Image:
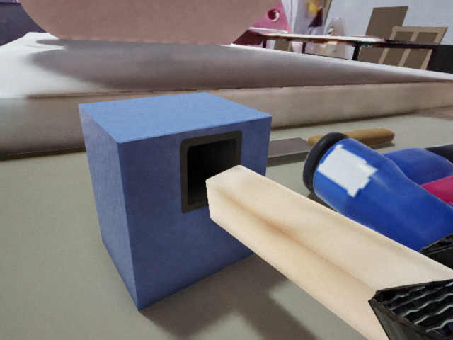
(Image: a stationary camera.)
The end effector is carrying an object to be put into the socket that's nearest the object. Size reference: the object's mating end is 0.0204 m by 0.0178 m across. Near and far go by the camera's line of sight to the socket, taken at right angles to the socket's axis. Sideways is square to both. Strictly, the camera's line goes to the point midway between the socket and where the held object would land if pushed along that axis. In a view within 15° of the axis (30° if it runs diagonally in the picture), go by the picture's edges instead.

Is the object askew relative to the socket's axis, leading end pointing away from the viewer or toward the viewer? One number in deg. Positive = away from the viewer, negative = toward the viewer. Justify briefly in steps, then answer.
Leading end at (224, 190)
50 mm back along its center line: (332, 262)
If it were straight, that would be at (326, 265)
The difference has a component of 3.1 px away from the viewer
At about 1.36 px/mm, that's 3.1 / 1.36 = 2.3 mm
Its back end leans asin(2.3 / 50) = 3° that way, so its leading end points toward the viewer
So: -3
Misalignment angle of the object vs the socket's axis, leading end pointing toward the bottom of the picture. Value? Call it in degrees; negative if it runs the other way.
2
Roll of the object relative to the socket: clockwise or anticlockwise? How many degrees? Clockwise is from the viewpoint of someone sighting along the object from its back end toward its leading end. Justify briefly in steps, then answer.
Across its leading end, its midline runs from (207, 199) to (240, 182)
Matched to the socket, that would run from (206, 197) to (240, 184)
So it's rolled about 9° anticlockwise
So: anticlockwise, 9°
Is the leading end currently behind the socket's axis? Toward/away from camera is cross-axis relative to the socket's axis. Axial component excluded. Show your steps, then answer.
Leading end at (224, 190), socket at (212, 171)
Gap along the axis ≈ 6.3 mm
Pushed straight in, it lands at (215, 184)
Its miss has a component of 10.1 px away from the viewer
Scale that way ≈ 1.76 px/mm
Offset = 10.1 / 1.76 = 5.7 mm
So: yes
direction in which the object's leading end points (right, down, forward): [-0.63, -0.37, 0.68]
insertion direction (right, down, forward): [-0.59, -0.37, 0.72]
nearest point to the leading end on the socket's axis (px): (221, 177)
